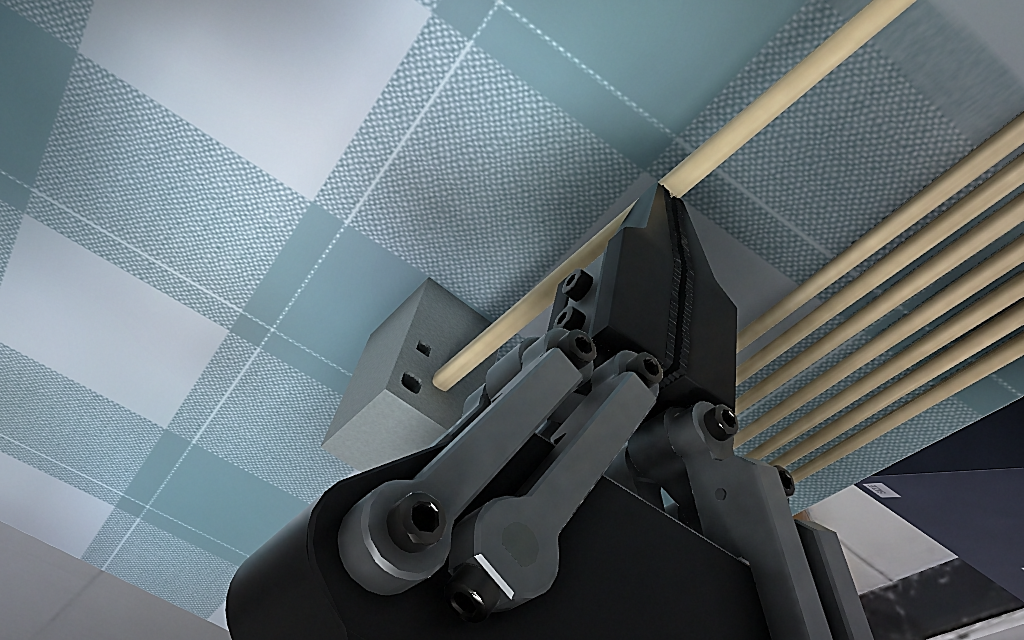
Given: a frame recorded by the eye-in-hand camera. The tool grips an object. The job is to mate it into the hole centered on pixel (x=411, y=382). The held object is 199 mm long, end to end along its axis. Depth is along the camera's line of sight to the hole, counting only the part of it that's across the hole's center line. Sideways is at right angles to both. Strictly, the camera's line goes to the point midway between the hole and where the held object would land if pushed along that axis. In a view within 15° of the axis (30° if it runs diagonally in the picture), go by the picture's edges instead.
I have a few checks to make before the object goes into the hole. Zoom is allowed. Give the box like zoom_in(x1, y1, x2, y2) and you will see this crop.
zoom_in(360, 280, 510, 430)
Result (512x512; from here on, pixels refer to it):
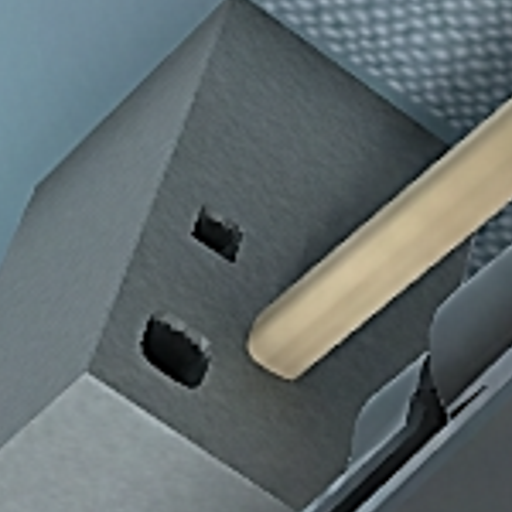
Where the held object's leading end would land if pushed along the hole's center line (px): (266, 355)
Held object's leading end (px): (275, 348)
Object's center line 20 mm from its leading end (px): (399, 243)
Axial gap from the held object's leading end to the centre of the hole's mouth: 1 mm

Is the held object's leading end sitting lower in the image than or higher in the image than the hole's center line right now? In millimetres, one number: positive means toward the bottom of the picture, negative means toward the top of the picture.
6
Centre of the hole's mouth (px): (176, 348)

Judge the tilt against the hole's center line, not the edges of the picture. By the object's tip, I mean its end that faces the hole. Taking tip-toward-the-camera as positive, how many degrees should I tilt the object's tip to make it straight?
7 degrees

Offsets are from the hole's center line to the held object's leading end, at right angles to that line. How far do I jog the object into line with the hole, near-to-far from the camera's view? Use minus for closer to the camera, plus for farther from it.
-8 mm

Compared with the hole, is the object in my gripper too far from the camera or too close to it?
It's too far from the camera.
